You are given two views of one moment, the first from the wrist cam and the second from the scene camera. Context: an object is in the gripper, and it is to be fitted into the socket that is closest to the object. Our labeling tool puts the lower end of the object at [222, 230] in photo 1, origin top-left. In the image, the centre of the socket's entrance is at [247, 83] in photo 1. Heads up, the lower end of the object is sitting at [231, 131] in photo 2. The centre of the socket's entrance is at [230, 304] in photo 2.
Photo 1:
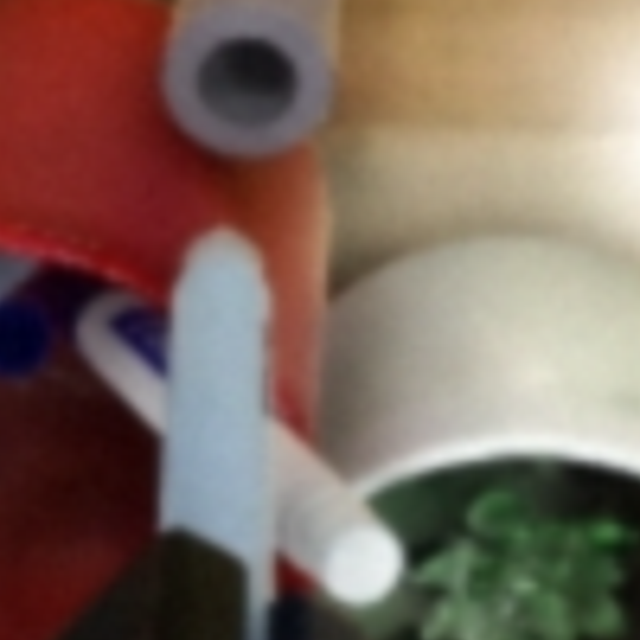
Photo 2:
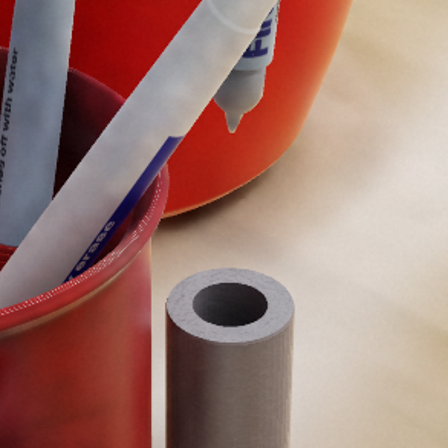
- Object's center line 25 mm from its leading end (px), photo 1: [220, 353]
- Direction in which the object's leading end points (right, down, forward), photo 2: [-0.10, 0.84, 0.53]
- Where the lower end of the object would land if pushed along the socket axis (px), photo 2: [228, 303]
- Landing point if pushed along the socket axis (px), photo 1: [245, 83]
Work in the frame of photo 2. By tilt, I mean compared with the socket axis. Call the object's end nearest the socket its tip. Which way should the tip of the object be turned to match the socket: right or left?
Right
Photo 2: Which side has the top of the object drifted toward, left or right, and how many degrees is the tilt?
Right, 4.7°
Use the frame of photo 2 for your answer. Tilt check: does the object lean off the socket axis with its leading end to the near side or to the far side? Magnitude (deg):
0.9° to the far side
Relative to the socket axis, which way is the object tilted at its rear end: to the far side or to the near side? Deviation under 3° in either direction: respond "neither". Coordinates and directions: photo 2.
neither
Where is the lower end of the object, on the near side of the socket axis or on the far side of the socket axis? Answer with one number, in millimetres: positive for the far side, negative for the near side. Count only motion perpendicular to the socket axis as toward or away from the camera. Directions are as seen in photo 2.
0.1
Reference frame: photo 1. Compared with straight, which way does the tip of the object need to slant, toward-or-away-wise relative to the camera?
Toward the camera
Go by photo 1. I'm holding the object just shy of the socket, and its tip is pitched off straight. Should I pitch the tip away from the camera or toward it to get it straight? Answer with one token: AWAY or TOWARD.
TOWARD
